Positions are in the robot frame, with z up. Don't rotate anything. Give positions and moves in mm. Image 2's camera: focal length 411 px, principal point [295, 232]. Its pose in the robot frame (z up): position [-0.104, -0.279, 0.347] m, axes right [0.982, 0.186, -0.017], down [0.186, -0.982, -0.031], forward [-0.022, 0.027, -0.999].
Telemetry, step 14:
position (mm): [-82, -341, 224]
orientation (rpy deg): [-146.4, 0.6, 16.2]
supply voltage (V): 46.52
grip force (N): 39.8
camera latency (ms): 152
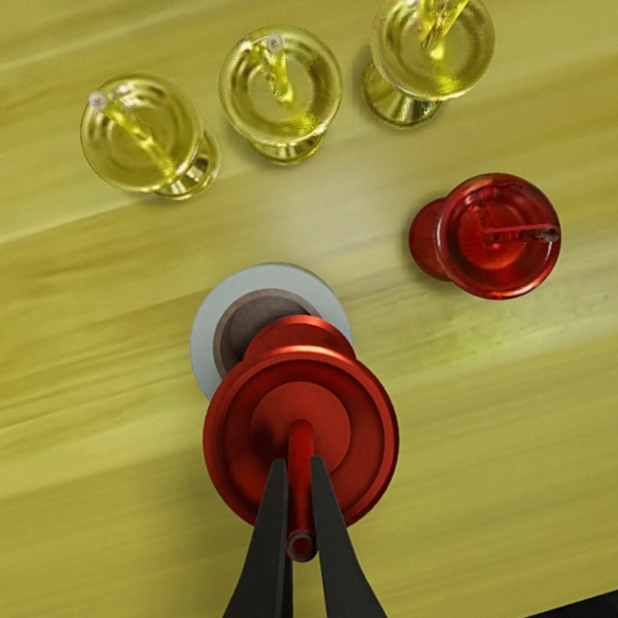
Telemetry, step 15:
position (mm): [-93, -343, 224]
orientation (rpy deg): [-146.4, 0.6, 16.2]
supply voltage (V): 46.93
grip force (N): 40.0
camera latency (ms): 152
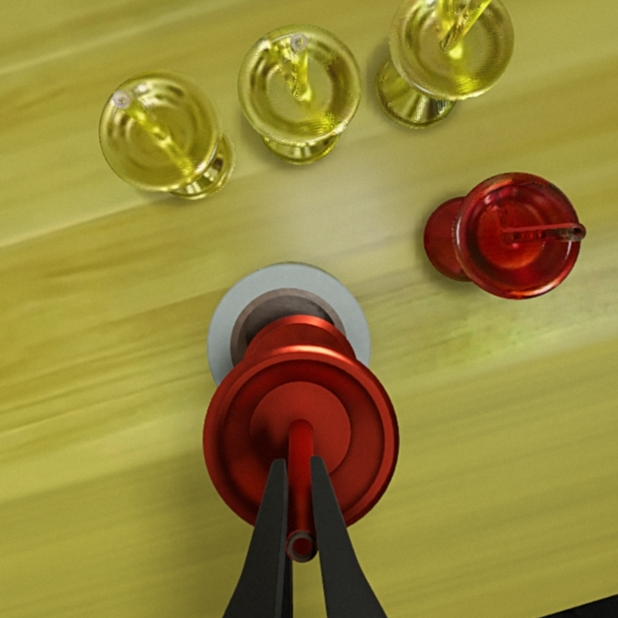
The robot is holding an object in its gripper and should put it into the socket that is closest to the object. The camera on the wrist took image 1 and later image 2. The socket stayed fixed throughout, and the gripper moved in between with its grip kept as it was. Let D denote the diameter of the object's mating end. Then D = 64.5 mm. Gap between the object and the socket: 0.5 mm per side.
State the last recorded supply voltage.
46.93 V

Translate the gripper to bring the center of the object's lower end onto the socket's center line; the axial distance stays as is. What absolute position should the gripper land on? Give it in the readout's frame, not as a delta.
[-102, -339, 224]

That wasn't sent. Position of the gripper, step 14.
[-82, -341, 224]

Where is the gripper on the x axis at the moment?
-93
